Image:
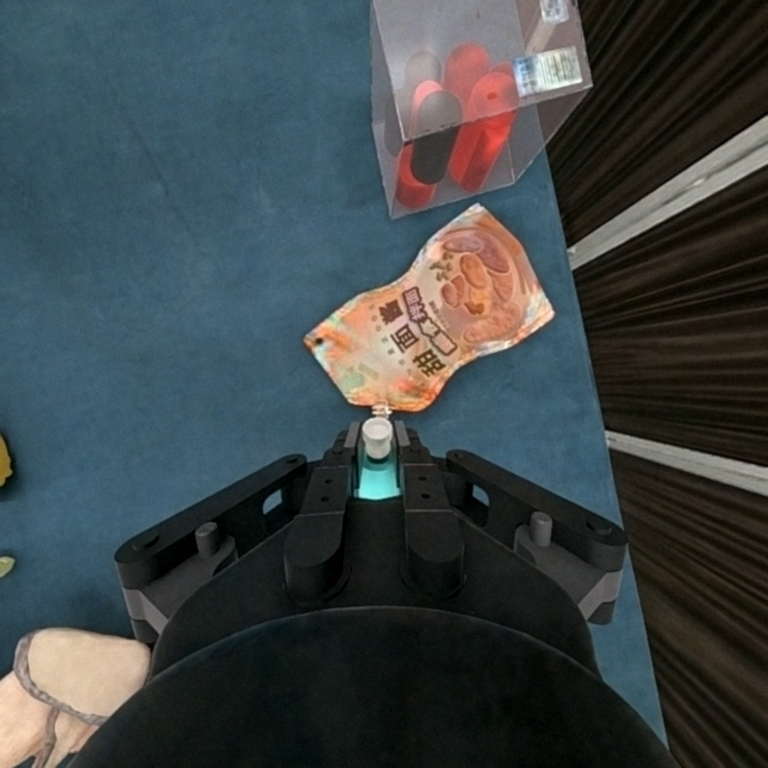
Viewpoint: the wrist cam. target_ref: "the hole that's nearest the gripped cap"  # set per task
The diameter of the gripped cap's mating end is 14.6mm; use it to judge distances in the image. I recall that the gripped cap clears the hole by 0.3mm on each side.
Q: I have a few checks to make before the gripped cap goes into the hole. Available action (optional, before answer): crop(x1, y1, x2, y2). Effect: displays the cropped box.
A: crop(340, 400, 440, 500)
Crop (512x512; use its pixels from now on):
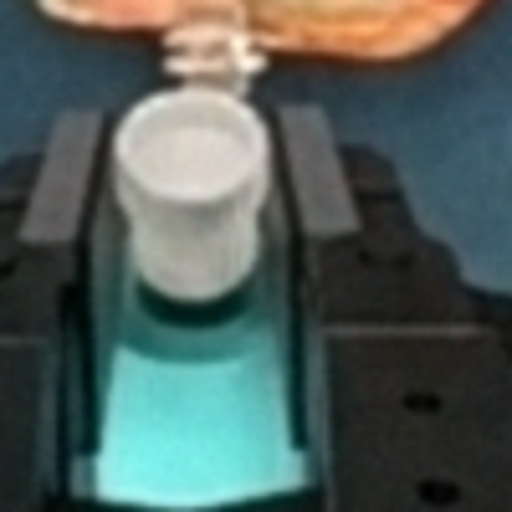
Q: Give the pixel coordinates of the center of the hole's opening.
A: (195, 287)
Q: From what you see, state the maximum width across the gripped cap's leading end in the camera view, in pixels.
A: 122
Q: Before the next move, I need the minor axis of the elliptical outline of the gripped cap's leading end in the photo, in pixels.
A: 99
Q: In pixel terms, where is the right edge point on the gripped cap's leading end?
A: (255, 248)
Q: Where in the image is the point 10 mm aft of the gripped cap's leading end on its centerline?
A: (192, 196)
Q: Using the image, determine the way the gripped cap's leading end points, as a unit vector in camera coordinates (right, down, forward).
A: [0.01, 0.78, 0.62]
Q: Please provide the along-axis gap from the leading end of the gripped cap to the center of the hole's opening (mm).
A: 8.3
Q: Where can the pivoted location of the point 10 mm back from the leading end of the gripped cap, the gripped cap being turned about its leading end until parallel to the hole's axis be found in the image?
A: (193, 182)
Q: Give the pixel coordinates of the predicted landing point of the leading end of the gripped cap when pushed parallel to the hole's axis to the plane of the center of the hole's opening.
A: (196, 304)
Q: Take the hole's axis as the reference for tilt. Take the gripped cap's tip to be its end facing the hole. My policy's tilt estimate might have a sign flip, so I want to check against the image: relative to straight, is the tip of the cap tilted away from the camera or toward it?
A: The tip is tilted away from the camera.
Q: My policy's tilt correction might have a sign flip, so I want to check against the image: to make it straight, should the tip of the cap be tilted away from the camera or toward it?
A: The tip should be tilted toward the camera.
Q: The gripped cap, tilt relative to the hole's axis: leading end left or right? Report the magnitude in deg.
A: 0 degrees
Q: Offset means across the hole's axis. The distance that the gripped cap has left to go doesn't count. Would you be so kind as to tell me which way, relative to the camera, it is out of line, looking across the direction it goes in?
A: Toward the camera
